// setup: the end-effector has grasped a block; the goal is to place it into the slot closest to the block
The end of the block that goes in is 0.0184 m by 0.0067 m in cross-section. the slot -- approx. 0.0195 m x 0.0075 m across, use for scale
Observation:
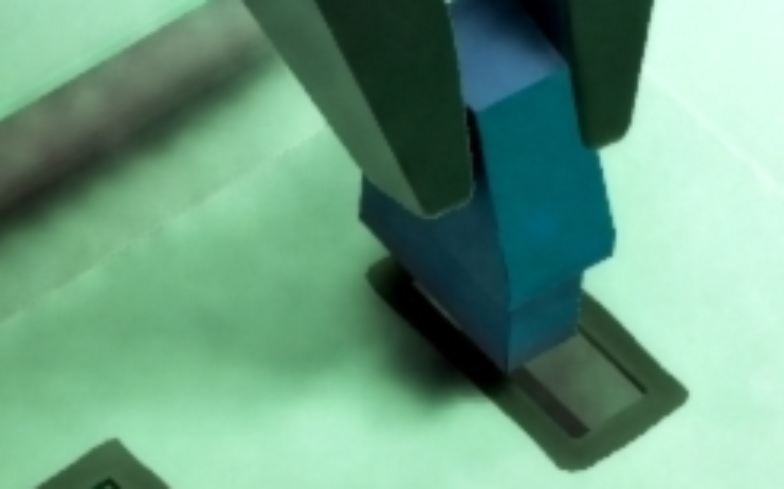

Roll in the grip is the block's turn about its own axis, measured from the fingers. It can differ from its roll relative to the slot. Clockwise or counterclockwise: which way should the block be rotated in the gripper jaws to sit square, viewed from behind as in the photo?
Clockwise
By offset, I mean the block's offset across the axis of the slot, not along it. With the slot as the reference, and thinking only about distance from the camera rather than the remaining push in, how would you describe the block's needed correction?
Closer to the camera
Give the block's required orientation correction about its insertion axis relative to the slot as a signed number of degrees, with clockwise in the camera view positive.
-3°
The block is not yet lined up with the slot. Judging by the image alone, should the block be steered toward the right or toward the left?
Toward the right
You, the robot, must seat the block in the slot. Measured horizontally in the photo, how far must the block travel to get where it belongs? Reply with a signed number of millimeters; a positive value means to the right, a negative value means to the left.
+5 mm
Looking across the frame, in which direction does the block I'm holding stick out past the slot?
To the left.
